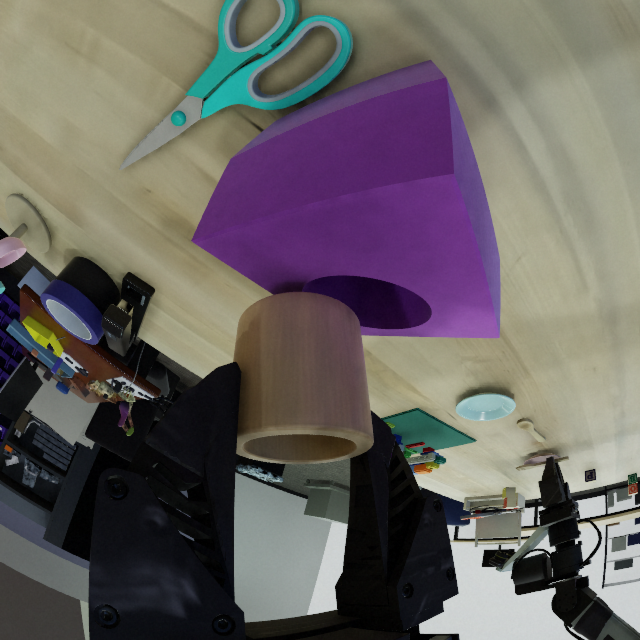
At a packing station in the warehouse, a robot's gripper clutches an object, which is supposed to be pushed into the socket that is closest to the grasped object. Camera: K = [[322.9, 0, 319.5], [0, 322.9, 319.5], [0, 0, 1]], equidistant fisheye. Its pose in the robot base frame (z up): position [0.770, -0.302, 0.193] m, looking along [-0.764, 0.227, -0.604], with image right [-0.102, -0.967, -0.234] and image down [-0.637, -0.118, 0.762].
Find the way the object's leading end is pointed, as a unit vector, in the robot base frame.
[0.05, 0.26, -0.96]

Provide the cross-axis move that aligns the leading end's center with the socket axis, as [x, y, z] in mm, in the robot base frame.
[3.8, -29.8, 2.4]

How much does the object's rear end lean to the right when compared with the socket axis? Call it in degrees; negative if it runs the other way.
13

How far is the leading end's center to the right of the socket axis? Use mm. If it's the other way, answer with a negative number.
-28.2

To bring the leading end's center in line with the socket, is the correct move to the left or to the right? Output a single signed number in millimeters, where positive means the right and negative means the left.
28.2

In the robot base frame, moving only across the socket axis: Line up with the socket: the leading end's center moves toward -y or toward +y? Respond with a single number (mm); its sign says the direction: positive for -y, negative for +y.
29.8

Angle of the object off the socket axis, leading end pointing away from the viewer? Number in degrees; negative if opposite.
20

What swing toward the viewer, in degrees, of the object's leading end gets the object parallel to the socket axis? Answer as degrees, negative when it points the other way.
20

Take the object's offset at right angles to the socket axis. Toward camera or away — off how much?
10.5 mm away from the camera.

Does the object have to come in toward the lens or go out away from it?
in

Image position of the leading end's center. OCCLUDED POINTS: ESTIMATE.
(298, 331)

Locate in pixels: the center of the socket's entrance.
(366, 306)

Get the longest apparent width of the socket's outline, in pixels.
131

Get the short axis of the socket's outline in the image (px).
49

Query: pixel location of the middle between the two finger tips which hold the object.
(297, 385)

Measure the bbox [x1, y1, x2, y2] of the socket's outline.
[302, 275, 431, 329]

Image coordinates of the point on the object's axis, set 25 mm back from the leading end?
(299, 378)

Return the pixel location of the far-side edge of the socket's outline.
(356, 325)

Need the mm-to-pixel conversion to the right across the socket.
2.2

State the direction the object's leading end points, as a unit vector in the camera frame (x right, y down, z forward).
[-0.04, -0.80, 0.60]

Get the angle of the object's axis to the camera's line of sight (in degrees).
55

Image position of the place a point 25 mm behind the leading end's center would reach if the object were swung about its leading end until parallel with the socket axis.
(286, 382)

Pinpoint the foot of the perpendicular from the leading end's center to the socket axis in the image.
(360, 339)

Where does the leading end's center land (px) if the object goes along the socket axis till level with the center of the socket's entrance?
(306, 301)
